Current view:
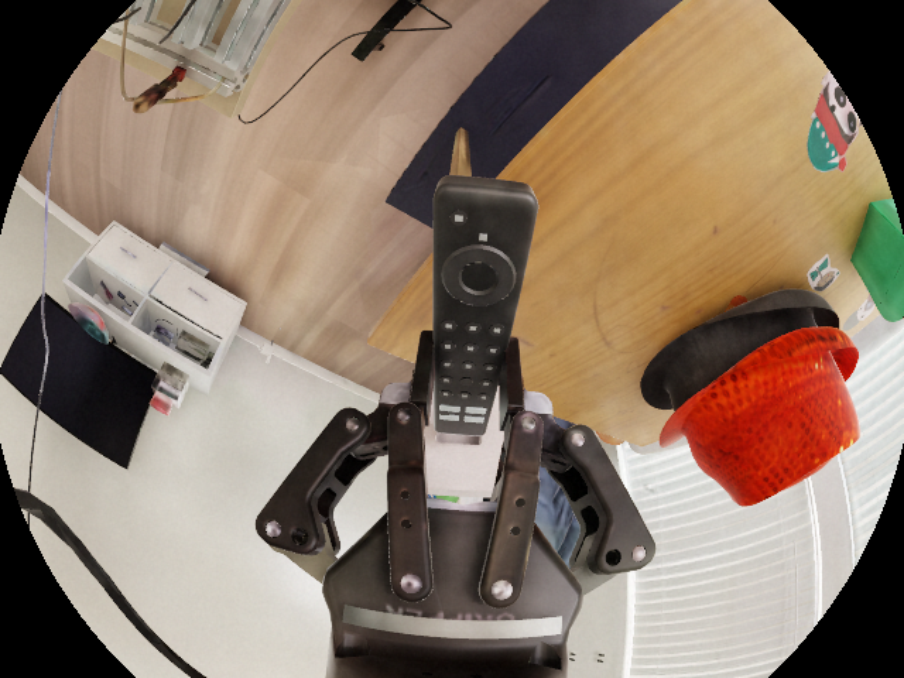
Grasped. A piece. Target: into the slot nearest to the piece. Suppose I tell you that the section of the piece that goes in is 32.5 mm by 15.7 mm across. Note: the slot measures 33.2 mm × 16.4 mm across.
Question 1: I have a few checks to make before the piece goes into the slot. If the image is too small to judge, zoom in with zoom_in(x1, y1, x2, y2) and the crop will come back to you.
zoom_in(370, 250, 620, 500)
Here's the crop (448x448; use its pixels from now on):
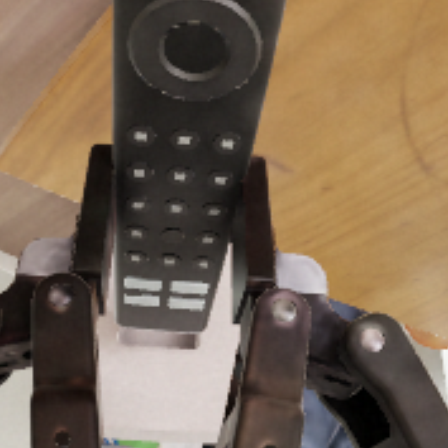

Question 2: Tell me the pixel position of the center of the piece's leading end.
[161, 315]

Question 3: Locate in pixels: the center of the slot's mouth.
[159, 328]

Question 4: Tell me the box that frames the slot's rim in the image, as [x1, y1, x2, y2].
[116, 307, 201, 349]

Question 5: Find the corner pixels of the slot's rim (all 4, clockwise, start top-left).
[119, 307], [201, 312], [200, 349], [116, 344]

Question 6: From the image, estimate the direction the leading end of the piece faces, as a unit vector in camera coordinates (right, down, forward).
[-0.04, 0.69, 0.72]

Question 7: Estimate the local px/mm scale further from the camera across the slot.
2.3

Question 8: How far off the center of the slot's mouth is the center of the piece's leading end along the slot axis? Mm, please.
Can't tell exactly at this size: about 10 to 34 mm. A closer look would help.

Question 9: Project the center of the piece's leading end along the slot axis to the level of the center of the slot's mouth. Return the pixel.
[157, 338]

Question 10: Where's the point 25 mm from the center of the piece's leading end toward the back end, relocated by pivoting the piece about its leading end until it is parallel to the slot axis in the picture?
[166, 287]

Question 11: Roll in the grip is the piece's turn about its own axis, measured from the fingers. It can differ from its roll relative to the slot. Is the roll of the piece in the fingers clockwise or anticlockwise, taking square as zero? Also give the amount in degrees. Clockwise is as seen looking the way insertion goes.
0.2 deg clockwise

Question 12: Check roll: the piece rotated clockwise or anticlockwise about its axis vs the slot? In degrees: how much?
1.2 deg clockwise

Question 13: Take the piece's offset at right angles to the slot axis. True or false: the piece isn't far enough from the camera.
True

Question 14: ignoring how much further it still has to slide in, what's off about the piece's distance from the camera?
it's too close

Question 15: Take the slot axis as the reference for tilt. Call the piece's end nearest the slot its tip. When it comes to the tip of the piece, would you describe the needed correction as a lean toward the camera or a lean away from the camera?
Away

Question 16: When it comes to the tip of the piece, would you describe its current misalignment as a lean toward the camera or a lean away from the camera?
Toward
